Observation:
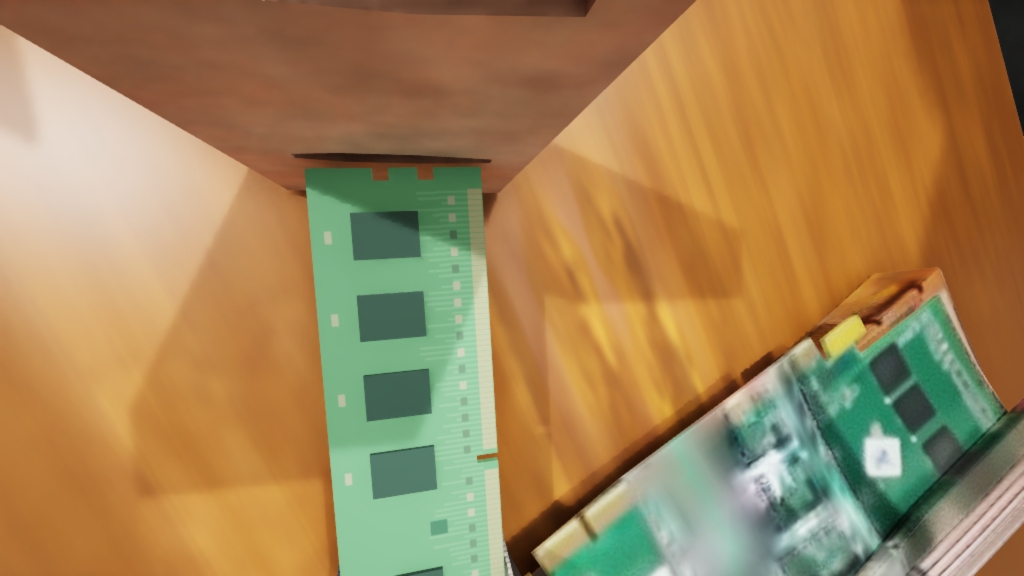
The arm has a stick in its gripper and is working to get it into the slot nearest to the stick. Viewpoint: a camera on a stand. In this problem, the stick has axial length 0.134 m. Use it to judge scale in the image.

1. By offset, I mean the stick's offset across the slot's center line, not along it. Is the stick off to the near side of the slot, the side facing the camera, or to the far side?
far

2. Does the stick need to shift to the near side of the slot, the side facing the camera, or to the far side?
near
